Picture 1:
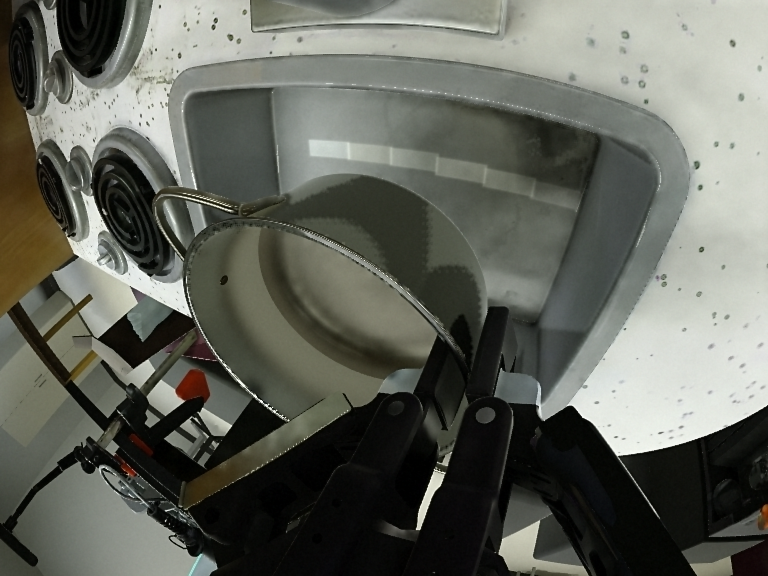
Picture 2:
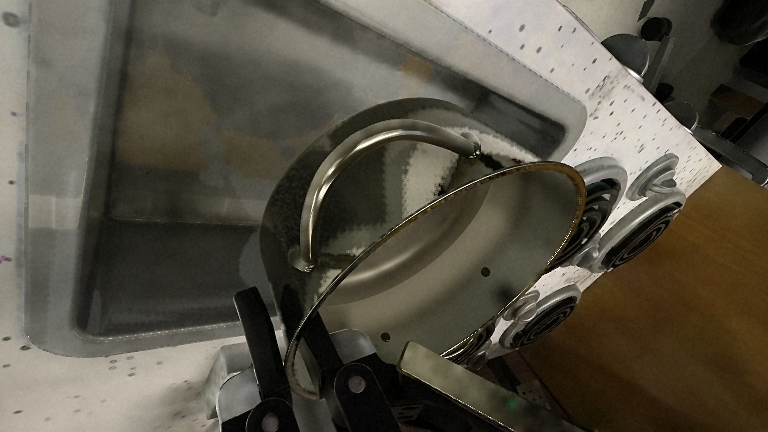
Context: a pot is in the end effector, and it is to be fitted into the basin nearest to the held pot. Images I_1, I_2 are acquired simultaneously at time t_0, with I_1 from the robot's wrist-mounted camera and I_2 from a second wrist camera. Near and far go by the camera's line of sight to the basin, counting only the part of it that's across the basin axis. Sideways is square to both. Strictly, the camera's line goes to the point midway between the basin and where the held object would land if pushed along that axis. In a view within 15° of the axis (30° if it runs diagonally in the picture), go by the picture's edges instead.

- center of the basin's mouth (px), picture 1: [365, 258]
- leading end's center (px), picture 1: [371, 279]
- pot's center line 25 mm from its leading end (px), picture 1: [348, 312]
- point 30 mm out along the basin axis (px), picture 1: [336, 296]
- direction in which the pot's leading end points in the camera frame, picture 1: [0.38, -0.59, 0.71]
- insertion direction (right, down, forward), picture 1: [0.37, -0.59, 0.72]
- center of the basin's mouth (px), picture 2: [371, 216]
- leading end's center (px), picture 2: [376, 201]
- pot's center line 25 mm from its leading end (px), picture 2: [402, 237]
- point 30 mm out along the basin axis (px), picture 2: [400, 259]
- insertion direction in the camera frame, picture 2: [-0.46, -0.66, 0.59]
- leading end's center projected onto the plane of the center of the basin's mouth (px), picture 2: [374, 200]
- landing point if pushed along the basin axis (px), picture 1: [372, 278]

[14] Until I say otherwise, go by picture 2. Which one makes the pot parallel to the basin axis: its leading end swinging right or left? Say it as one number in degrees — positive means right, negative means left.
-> 1

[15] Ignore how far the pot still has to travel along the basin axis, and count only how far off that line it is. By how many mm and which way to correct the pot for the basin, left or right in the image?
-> 6.1 mm left

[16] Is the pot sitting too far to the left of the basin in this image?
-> No

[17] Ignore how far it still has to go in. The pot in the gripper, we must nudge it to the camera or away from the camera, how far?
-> Away from the camera, 9.5 mm.

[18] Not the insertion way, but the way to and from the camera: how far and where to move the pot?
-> 9.5 mm farther from the camera
